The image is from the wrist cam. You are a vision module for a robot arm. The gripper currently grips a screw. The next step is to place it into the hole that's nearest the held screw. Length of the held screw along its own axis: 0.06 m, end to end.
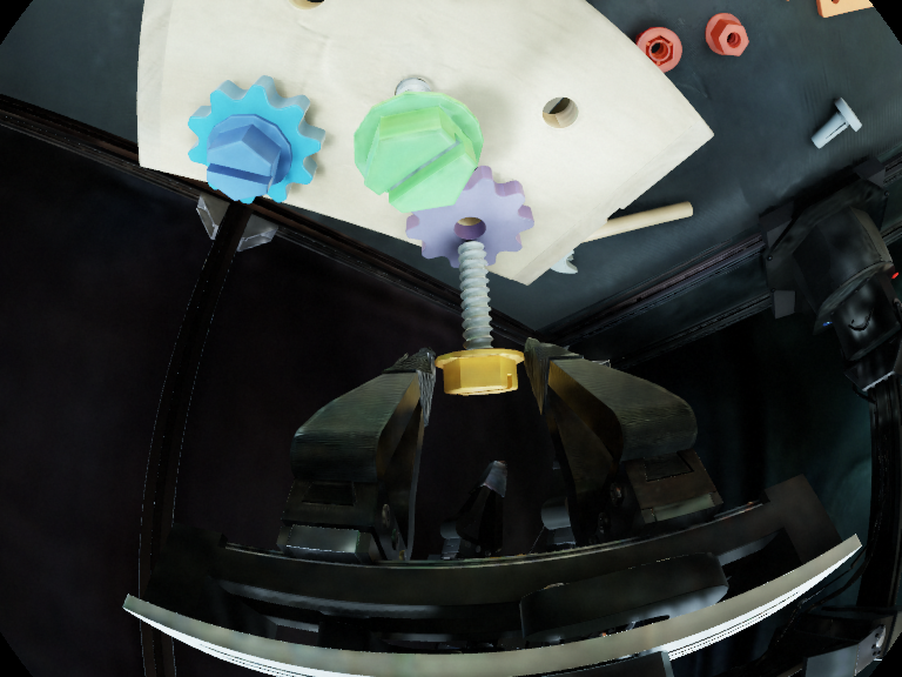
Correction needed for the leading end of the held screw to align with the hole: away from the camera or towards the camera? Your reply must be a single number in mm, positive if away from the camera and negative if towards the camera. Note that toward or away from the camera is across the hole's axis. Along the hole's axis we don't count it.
-4
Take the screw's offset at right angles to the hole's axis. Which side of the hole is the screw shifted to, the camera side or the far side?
The far side, 4 mm.
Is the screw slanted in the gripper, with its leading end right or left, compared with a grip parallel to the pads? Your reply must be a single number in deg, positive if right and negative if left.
0
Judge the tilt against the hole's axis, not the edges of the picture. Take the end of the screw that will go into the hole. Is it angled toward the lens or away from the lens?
Toward the lens
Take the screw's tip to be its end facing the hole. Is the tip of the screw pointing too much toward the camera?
Yes
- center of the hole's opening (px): (470, 228)
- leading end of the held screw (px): (470, 246)
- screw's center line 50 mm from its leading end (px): (478, 366)
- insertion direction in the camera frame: [-0.03, -0.88, 0.47]
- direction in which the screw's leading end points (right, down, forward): [-0.04, -0.97, 0.24]
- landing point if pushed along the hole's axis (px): (470, 235)
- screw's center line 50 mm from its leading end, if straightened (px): (478, 355)
